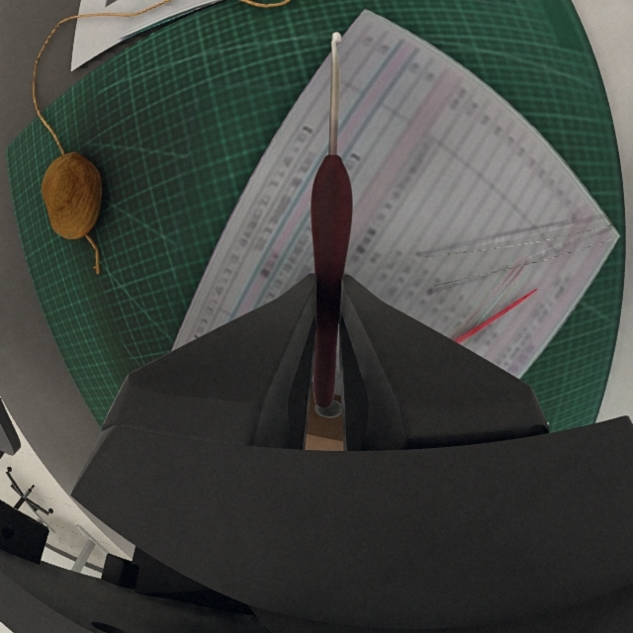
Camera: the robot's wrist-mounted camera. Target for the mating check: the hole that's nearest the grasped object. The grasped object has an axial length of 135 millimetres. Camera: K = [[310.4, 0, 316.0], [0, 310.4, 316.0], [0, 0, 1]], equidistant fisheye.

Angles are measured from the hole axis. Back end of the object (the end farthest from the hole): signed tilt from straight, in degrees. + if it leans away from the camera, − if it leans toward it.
2°

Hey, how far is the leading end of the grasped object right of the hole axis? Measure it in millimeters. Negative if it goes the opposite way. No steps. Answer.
-3

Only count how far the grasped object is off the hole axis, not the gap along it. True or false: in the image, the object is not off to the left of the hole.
False
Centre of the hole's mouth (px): [329, 408]
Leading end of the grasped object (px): [323, 405]
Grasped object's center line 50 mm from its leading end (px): [327, 310]
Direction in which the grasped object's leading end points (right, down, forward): [-0.02, 0.82, 0.57]
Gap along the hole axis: 2 mm
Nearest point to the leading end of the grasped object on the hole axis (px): [329, 405]
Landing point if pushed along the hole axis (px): [323, 408]
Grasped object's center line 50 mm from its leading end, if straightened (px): [327, 313]
